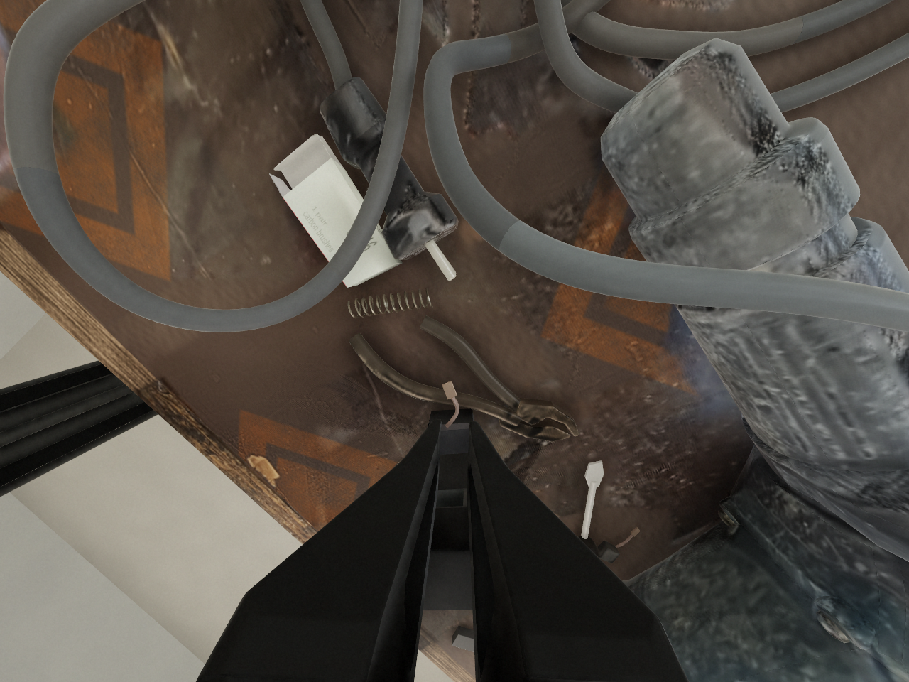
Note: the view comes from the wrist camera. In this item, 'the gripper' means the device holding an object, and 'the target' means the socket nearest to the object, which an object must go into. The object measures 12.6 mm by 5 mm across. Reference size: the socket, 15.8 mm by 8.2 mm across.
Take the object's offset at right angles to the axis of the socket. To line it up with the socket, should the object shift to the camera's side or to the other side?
the camera's side

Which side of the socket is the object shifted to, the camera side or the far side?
The far side, 0.9 mm.

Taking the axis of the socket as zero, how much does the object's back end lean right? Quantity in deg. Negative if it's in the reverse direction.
7

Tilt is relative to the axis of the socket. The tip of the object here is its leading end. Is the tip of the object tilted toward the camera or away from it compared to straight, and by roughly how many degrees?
Toward the camera, 6°

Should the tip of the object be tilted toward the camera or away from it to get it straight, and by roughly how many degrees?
Away from the camera, 6°

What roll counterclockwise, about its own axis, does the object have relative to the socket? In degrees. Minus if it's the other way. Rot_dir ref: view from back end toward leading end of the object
12

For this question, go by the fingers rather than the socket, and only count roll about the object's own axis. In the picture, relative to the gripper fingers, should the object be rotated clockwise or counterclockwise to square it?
It should be rotated clockwise.

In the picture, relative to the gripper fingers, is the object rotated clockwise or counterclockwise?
It's rotated counterclockwise.

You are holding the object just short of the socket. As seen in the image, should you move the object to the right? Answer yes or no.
No

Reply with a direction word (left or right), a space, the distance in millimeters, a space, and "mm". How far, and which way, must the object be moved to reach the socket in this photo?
left 6.2 mm

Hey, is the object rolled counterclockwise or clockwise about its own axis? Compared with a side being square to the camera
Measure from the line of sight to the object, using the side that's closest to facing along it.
counterclockwise
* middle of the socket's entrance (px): (443, 498)
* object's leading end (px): (454, 450)
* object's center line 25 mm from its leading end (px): (454, 389)
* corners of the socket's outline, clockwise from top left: (426, 490), (463, 489), (463, 505), (423, 507)
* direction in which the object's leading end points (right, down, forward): [-0.01, 0.98, 0.17]
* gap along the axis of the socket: 20.9 mm
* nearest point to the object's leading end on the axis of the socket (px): (438, 454)
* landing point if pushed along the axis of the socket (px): (458, 493)
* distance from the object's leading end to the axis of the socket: 6.3 mm
